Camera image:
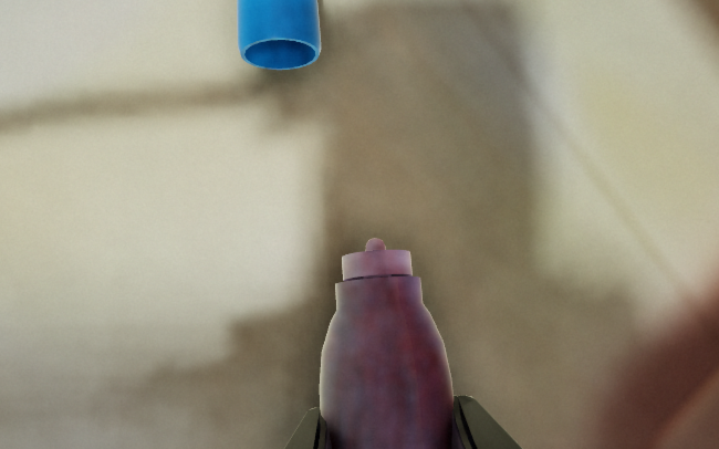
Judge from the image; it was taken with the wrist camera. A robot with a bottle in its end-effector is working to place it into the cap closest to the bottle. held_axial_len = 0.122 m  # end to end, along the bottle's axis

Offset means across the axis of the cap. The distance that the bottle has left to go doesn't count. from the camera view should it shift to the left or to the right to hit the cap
to the left

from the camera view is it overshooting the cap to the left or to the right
to the right

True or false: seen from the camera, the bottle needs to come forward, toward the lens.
False

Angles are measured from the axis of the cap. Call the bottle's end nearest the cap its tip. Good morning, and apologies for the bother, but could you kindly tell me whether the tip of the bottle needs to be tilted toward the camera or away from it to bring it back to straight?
Toward

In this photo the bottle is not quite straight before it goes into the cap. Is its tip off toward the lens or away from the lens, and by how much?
Away from the lens, 6°

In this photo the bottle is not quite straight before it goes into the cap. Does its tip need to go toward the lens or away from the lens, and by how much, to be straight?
Toward the lens, 6°
